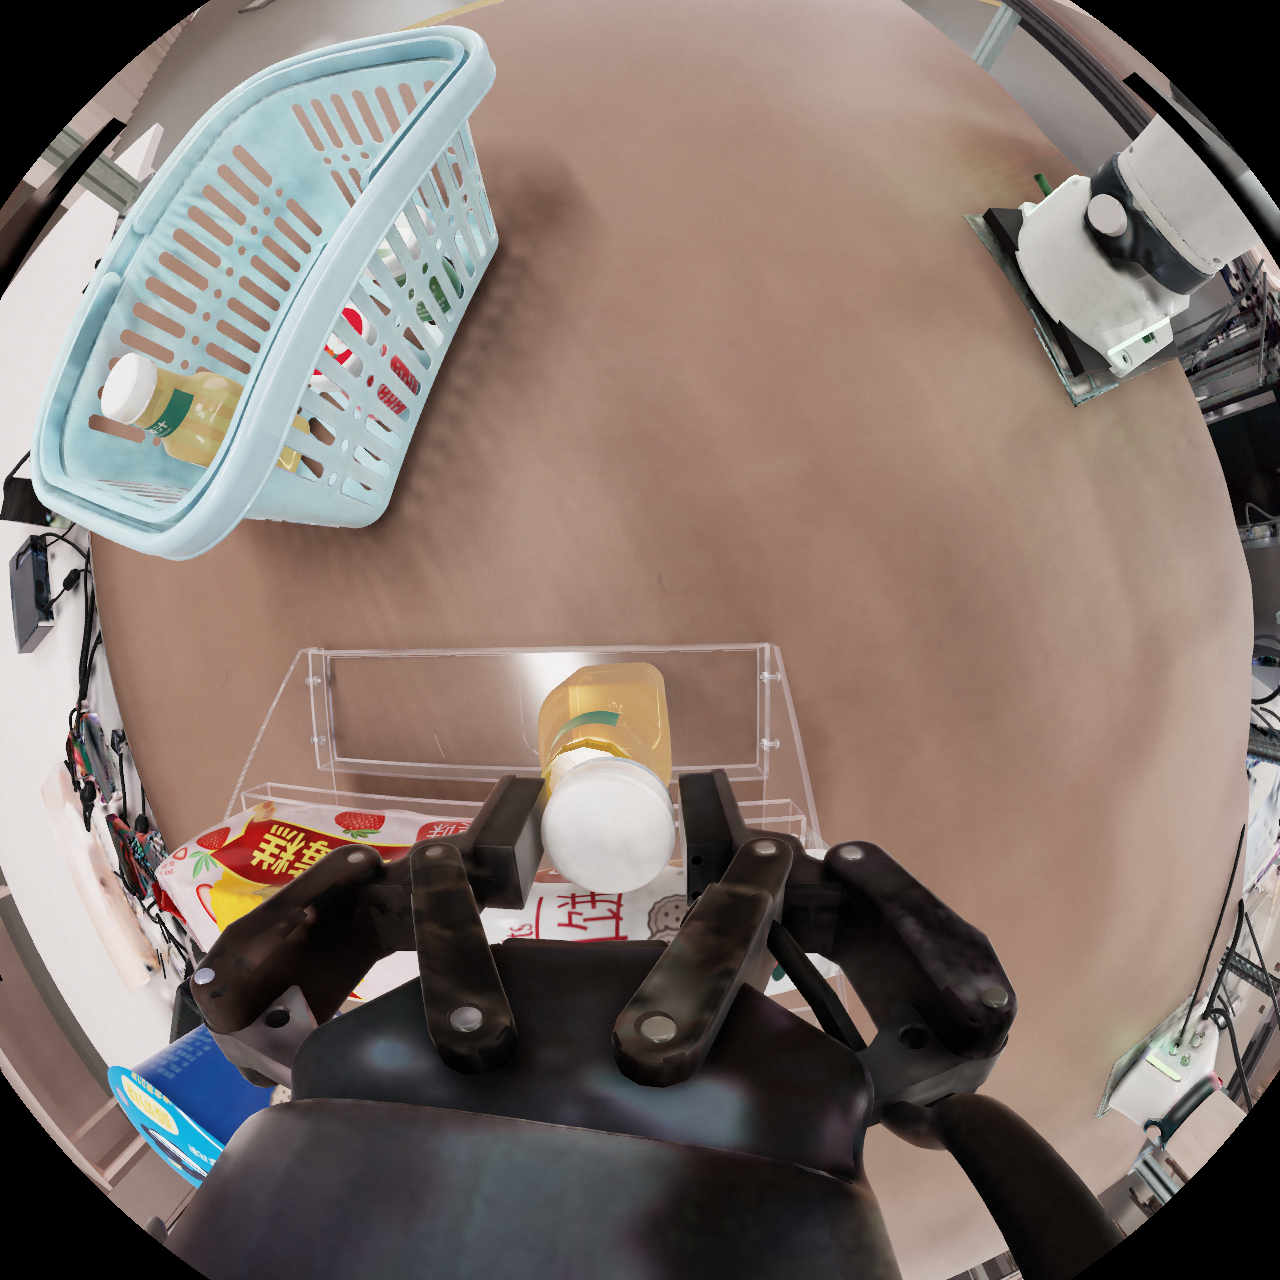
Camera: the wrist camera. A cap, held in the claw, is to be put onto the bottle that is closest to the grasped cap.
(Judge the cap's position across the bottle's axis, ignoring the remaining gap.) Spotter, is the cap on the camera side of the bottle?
No

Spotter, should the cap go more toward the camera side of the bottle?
Yes

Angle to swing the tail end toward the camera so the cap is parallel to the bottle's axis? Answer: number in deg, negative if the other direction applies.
1

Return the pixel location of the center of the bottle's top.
(587, 796)

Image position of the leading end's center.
(611, 815)

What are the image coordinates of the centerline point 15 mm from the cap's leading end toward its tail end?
(607, 835)

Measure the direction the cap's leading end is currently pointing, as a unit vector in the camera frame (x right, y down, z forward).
[0.02, -0.05, 1.00]

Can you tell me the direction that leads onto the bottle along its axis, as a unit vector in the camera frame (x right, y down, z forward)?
[0.02, -0.04, 1.00]

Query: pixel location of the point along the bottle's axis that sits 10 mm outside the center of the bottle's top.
(583, 806)

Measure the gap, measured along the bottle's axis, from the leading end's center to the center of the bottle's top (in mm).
8 mm

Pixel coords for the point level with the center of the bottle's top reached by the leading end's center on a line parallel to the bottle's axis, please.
(613, 806)
